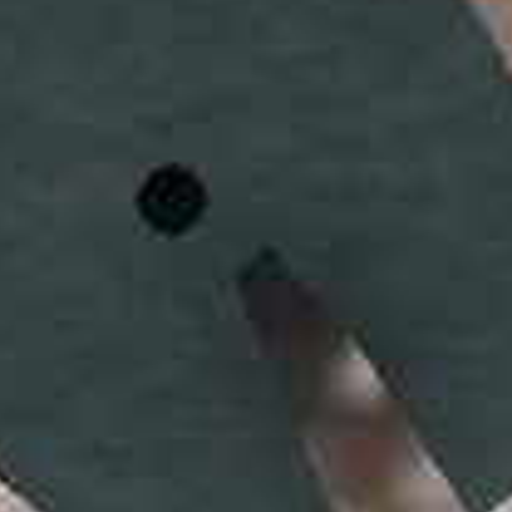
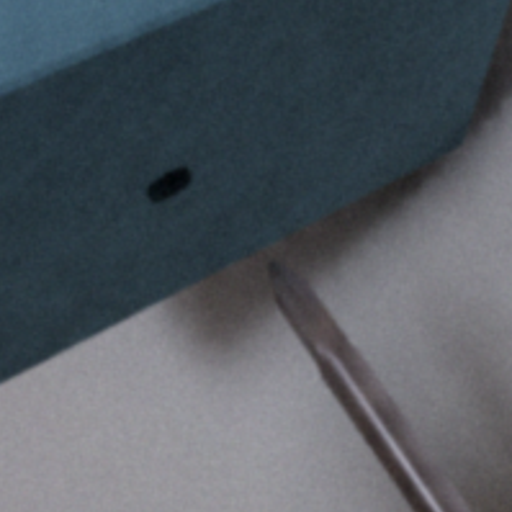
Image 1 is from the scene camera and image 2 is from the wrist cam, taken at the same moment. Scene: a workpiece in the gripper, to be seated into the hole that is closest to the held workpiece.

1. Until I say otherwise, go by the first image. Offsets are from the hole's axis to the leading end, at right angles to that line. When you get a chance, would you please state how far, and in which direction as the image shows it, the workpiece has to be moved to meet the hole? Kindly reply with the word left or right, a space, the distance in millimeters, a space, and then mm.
left 5 mm
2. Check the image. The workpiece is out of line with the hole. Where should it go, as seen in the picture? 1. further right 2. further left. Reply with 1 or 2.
2
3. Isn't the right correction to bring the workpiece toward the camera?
Yes
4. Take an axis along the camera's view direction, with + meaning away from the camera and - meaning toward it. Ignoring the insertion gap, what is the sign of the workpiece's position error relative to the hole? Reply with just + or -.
+
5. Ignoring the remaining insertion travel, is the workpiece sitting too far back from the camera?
Yes.
